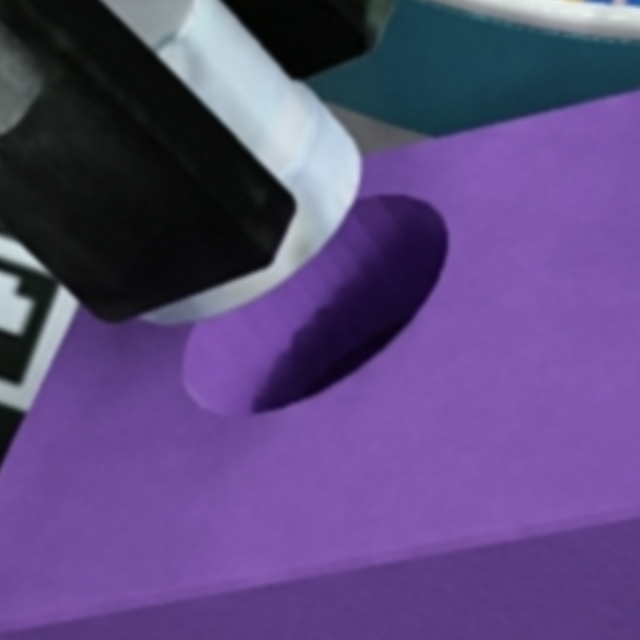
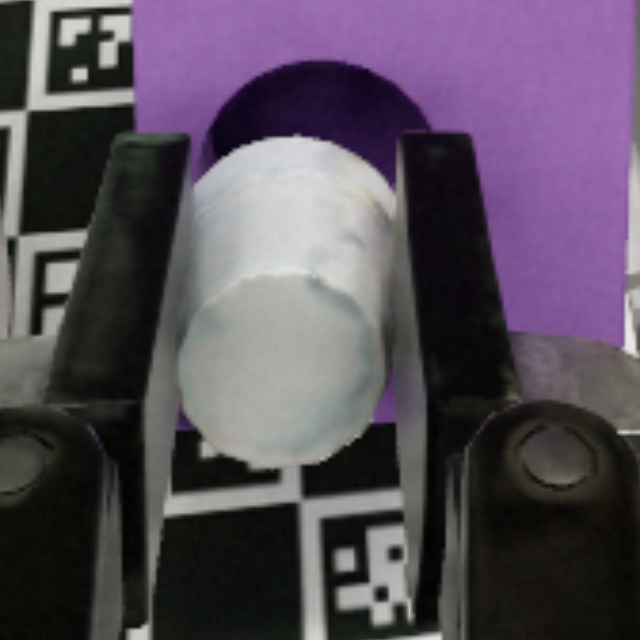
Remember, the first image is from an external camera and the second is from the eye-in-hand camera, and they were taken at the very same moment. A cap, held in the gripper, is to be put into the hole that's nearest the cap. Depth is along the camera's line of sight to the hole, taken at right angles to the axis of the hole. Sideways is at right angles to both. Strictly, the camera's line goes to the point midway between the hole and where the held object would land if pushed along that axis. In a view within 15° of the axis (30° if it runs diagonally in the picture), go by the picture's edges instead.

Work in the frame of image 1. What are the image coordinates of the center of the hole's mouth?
[314, 302]
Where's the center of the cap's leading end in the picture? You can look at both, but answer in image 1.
[240, 226]
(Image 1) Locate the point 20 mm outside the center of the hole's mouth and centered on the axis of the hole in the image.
[194, 142]
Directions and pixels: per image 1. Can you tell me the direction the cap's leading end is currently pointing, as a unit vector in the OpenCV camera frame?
[0.48, 0.69, 0.53]
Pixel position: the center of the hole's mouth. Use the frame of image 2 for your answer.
[319, 178]
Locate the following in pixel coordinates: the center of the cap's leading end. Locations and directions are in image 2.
[291, 248]
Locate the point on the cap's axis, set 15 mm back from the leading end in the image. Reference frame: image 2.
[285, 319]
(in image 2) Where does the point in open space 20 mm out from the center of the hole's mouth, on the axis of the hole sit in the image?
[315, 269]
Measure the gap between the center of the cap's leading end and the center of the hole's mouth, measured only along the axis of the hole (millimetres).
8
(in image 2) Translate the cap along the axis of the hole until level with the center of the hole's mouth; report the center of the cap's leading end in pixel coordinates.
[294, 213]
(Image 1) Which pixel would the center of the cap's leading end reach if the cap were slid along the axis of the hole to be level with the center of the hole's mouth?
[287, 288]
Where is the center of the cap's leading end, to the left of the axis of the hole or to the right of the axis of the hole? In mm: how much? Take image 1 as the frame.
1 mm left
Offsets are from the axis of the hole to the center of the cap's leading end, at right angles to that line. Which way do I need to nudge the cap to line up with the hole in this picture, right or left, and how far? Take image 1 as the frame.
Right, 1 mm
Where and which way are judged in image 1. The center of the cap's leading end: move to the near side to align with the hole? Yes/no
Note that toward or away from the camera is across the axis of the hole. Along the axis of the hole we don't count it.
Yes
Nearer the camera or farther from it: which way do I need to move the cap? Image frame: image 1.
Nearer the camera.
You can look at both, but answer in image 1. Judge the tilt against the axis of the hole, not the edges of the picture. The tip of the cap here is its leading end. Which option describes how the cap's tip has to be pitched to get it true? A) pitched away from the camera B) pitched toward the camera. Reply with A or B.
B
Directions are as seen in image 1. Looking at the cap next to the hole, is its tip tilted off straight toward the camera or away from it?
Its tip is tilted off away from the camera.
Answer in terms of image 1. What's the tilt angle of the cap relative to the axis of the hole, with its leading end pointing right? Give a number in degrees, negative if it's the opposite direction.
-1
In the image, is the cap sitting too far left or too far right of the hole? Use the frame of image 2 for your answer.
Left
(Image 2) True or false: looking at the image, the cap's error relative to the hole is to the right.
False
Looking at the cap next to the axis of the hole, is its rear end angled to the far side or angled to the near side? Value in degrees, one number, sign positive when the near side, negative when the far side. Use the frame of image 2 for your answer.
3
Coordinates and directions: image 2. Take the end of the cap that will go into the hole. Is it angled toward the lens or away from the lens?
Away from the lens
